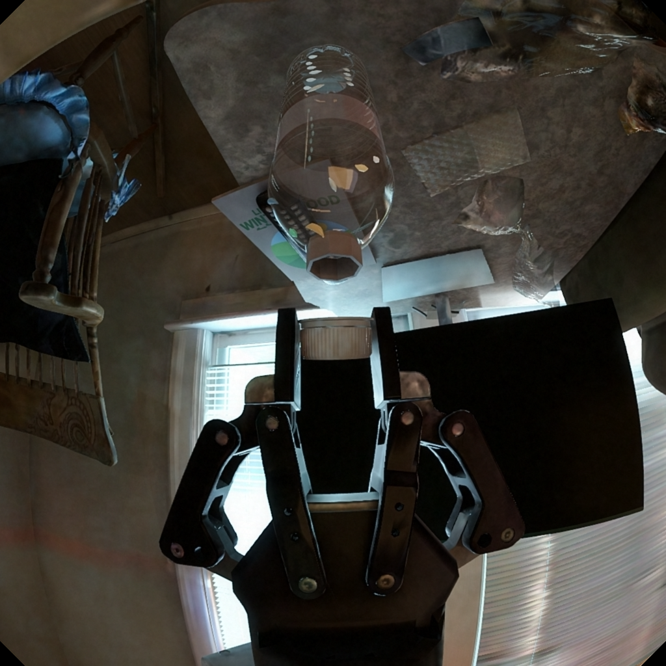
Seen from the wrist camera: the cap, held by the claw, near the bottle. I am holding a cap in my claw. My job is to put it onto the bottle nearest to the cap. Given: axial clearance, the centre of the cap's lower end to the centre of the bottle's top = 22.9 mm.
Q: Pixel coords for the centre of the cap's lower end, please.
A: [335, 318]
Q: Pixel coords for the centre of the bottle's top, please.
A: [334, 268]
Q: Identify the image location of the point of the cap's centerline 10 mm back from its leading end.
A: [336, 343]
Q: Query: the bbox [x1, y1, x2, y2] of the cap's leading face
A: [297, 315, 373, 321]
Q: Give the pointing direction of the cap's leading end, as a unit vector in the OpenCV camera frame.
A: [-0.03, -1.00, 0.03]
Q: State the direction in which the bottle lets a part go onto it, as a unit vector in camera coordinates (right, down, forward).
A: [-0.03, -0.95, 0.32]
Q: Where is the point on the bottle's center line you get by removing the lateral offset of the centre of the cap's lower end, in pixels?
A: [335, 318]
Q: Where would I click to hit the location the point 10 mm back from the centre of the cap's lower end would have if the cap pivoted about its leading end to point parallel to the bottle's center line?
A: [336, 342]
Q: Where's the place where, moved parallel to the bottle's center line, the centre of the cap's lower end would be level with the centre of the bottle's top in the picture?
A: [333, 269]
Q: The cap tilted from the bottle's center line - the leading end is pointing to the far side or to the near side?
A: Near side
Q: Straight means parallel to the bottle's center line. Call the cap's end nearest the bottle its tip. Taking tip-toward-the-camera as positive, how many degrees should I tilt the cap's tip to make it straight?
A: -17 degrees
